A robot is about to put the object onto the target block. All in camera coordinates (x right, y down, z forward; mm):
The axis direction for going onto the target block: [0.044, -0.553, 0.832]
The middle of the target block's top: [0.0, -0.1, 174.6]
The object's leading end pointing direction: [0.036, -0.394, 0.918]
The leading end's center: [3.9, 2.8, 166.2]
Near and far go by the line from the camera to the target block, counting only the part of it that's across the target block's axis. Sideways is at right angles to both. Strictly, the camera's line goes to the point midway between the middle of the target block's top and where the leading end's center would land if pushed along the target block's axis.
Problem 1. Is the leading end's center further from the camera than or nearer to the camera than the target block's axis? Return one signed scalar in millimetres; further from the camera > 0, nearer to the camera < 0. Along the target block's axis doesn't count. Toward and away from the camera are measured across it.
-2.5

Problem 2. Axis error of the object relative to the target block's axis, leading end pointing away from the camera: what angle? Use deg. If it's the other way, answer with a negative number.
10

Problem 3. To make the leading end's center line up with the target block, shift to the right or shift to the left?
Left
